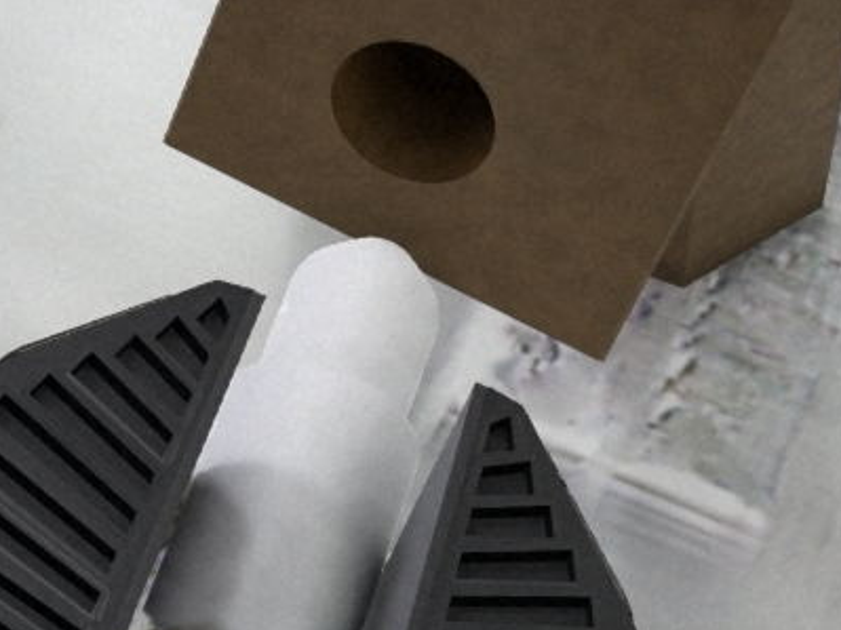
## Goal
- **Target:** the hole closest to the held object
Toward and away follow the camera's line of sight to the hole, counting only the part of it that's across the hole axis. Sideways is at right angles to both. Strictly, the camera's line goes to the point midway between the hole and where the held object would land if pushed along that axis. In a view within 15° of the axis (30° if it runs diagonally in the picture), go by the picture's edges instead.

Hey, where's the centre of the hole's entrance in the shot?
[412, 113]

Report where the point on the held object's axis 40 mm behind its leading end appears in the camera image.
[256, 594]

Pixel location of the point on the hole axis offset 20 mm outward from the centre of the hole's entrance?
[342, 240]

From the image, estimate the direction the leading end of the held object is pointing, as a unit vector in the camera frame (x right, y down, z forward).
[0.27, -0.68, 0.68]

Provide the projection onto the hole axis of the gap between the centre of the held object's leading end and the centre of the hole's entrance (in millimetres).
15 mm

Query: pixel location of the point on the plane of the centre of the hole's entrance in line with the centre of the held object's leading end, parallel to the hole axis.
[430, 167]

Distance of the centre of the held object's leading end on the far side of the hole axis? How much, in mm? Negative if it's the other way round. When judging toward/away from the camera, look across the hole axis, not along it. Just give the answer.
5

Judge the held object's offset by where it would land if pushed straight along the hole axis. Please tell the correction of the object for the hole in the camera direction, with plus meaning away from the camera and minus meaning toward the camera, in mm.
-5 mm

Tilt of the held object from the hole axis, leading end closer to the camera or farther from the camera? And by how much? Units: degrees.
closer, 5°

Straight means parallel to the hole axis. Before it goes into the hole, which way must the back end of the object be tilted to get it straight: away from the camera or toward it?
The back end must be tilted 5° toward the camera.

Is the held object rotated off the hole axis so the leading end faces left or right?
left

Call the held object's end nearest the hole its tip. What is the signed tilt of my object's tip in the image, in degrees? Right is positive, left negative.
-6°
